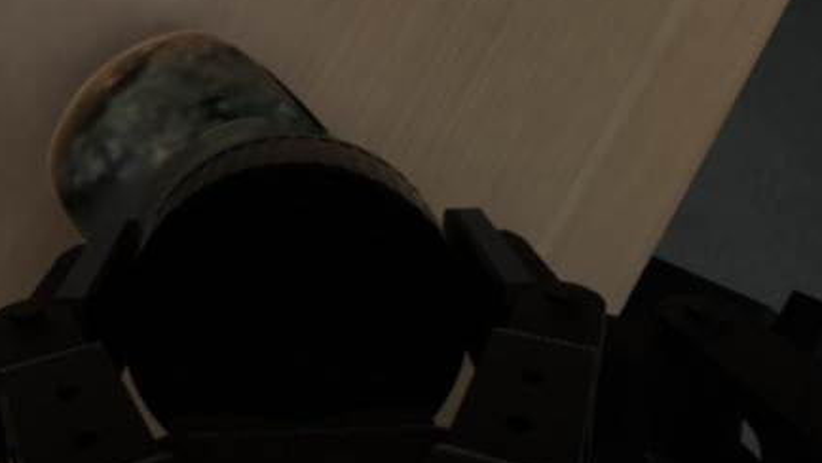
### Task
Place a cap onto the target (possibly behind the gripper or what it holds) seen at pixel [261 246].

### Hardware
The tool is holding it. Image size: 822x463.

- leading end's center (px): (294, 282)
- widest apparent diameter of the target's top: 270 px
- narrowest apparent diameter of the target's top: 237 px
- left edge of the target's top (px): (126, 265)
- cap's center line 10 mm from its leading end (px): (295, 305)
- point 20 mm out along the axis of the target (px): (292, 279)
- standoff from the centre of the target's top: 21.7 mm
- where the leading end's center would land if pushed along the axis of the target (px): (261, 246)
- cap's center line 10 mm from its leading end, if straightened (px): (312, 302)

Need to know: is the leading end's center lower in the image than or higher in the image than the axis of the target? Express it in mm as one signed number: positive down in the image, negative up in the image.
-0.1

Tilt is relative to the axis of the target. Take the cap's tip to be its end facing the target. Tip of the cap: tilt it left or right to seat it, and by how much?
Left by 20°
